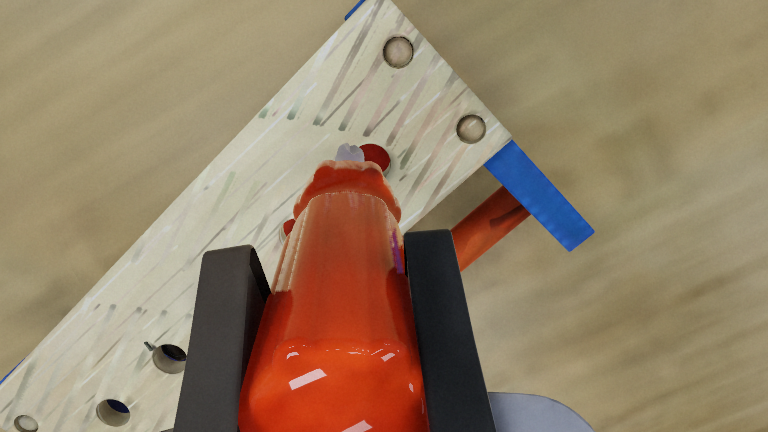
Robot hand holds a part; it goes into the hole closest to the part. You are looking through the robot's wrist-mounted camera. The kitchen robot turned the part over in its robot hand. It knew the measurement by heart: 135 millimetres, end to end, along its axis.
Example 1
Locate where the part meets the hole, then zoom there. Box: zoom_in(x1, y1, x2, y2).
zoom_in(280, 70, 430, 220)
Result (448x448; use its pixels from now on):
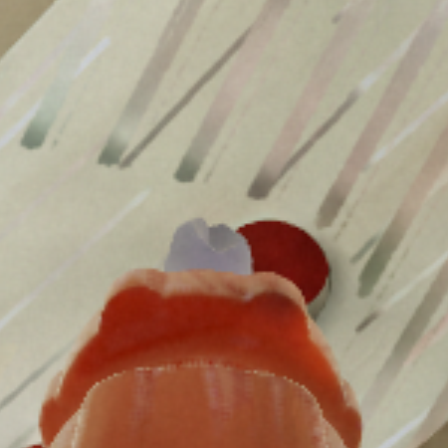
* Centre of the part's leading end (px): (206, 237)
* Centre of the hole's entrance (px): (269, 278)
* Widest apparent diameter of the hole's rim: 120 px
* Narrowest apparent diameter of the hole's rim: 115 px
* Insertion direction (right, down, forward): [0.01, -0.34, 0.94]
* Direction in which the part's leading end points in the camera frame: [-0.06, -0.36, 0.93]

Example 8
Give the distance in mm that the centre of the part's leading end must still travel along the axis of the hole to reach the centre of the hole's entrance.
Hard to tell when looking along the axis: probably 1 to 22 mm. A look from the side would settle it.
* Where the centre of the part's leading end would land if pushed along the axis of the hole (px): (213, 214)

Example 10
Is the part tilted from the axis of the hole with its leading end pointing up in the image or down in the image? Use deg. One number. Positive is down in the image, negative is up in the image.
-1

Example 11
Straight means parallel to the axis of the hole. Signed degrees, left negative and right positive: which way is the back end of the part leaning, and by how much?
+4°

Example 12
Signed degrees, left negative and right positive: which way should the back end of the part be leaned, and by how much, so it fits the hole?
-4°

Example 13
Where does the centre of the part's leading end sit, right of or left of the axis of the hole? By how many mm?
Left, 6.8 mm

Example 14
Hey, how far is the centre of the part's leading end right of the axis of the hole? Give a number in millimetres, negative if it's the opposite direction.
-6.8

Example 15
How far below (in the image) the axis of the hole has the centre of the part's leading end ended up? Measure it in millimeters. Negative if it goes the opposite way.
-8.0

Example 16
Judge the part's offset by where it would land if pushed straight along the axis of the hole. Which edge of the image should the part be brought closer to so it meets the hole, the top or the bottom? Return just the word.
bottom
